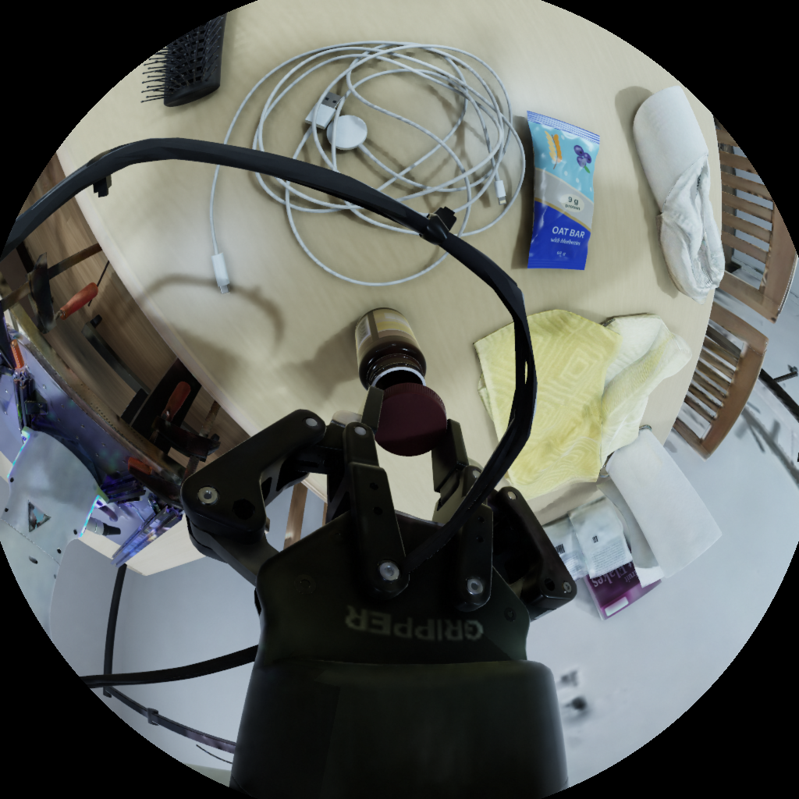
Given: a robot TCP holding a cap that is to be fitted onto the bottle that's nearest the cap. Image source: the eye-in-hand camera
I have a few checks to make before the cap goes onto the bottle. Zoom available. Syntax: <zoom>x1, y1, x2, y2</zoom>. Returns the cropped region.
<zoom>320, 320, 470, 470</zoom>
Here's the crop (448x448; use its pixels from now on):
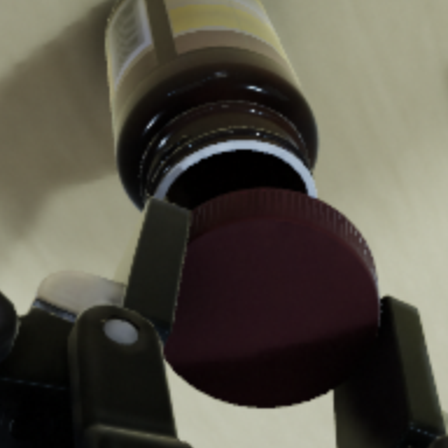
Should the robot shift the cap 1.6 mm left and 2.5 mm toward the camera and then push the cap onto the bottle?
No. That move goes the wrong way. Swing the cap's rear end 8.6° right and 12.3° away from the camera, pivoting on its leading end. Shift the cap 1.6 mm left and 2.5 mm away from the camera. Then slide it straight on.
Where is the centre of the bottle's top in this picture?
(235, 213)
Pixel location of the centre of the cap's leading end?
(264, 288)
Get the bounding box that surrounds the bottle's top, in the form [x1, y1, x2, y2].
[150, 141, 317, 277]
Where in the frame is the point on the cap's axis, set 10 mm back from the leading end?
(264, 319)
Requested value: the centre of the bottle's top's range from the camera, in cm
18.2 cm
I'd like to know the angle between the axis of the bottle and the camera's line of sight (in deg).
38.7°
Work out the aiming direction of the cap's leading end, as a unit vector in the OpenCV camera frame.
[0.03, -0.49, 0.87]
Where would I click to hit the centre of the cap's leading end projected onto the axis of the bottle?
(258, 300)
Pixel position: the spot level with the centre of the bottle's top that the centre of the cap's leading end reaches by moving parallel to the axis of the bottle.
(240, 202)
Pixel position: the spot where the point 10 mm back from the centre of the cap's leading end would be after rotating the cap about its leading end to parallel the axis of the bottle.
(275, 326)
